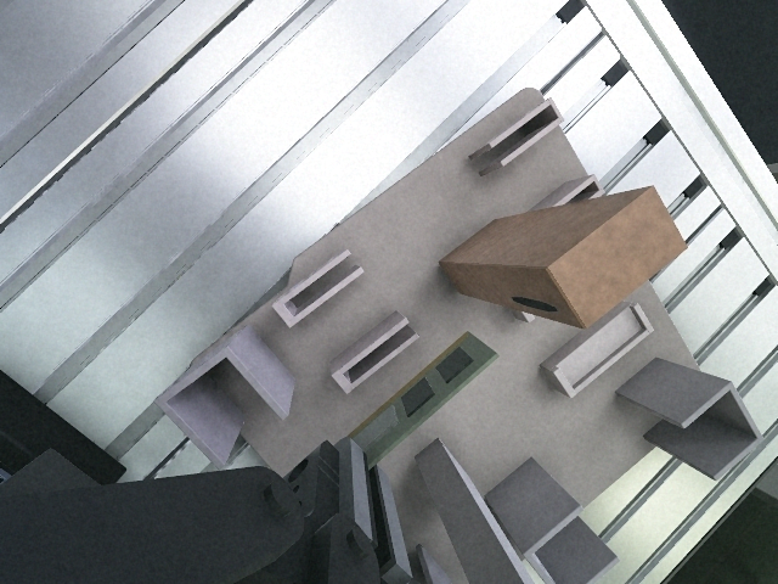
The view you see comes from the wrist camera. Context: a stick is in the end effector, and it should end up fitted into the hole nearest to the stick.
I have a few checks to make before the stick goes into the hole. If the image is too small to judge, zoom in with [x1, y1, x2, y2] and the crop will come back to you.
[290, 200, 580, 490]
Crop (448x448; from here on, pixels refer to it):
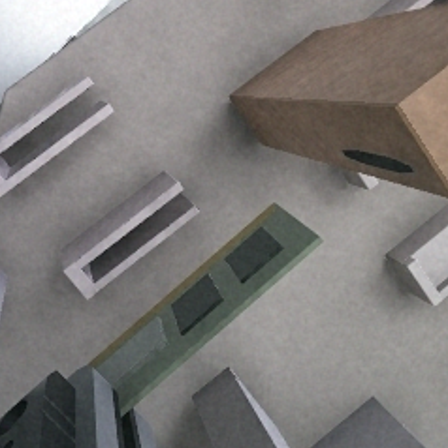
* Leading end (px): (296, 219)
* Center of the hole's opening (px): (374, 160)
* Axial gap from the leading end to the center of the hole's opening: 20 mm
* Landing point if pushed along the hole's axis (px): (378, 155)
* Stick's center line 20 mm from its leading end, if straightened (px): (214, 283)
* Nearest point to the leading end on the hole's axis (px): (294, 222)

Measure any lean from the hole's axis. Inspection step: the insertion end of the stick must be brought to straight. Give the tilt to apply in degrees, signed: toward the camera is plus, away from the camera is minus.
-6°

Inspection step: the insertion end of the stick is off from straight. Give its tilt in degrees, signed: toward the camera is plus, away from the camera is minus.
6°

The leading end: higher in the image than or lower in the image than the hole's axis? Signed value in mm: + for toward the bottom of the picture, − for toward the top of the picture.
0

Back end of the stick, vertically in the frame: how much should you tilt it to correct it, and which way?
3°, up

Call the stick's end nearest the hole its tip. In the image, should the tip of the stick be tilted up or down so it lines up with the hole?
down

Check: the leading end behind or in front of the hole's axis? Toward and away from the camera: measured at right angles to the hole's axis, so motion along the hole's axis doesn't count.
In front

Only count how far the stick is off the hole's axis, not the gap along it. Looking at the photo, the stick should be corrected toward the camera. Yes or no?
No
